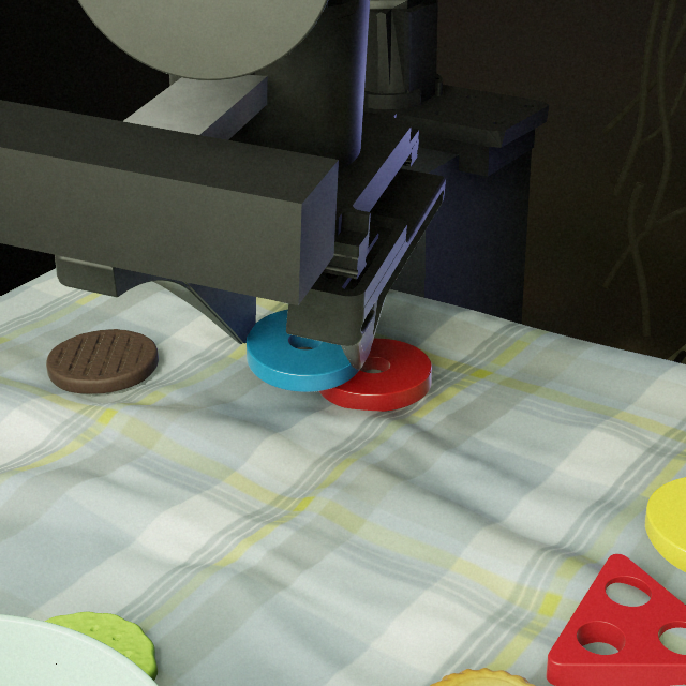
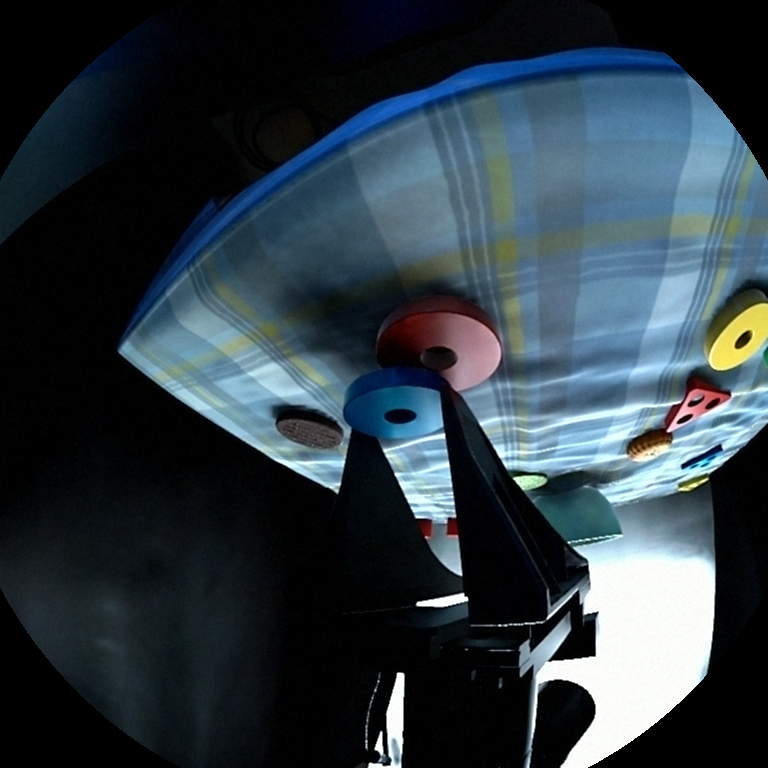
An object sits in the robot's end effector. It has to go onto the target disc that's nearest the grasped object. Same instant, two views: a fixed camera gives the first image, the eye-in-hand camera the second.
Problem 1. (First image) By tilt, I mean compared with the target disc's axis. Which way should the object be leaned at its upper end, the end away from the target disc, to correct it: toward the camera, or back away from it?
Back away from it

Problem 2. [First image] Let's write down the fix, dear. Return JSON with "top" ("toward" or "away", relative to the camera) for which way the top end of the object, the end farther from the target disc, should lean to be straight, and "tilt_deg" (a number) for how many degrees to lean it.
{"top": "away", "tilt_deg": 7}

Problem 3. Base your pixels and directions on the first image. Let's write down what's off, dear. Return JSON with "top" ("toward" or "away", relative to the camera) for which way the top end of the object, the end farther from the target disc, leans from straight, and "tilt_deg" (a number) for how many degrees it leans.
{"top": "toward", "tilt_deg": 7}

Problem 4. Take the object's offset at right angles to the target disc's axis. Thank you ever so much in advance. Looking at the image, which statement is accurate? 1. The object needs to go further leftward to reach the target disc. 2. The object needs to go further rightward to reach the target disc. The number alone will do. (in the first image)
2

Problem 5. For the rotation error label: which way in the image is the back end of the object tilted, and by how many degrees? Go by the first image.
Right, 3°
